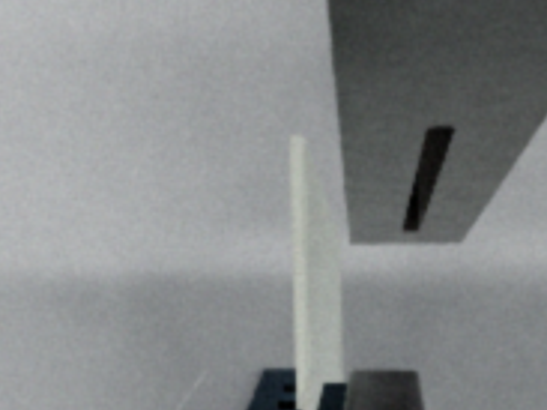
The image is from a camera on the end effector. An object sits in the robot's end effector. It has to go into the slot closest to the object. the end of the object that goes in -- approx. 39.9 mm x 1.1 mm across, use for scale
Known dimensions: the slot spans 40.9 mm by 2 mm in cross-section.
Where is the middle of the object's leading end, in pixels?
(321, 195)

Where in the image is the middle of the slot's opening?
(422, 192)

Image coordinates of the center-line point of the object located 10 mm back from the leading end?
(323, 312)

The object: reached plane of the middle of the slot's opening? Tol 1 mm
yes

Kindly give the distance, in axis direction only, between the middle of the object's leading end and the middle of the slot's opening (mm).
0.9

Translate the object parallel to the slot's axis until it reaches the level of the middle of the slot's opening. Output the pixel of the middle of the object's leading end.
(320, 184)

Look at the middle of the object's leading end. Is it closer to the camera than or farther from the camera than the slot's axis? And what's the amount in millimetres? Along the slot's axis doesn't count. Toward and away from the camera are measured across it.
3.4 mm closer

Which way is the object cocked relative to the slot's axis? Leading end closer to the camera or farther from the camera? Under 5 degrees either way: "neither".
neither

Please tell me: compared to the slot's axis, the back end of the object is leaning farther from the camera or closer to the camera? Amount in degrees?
1 degree farther

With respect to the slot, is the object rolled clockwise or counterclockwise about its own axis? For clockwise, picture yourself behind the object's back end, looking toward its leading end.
counterclockwise

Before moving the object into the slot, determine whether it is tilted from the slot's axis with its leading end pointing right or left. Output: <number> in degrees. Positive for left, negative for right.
-1

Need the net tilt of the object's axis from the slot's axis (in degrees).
2
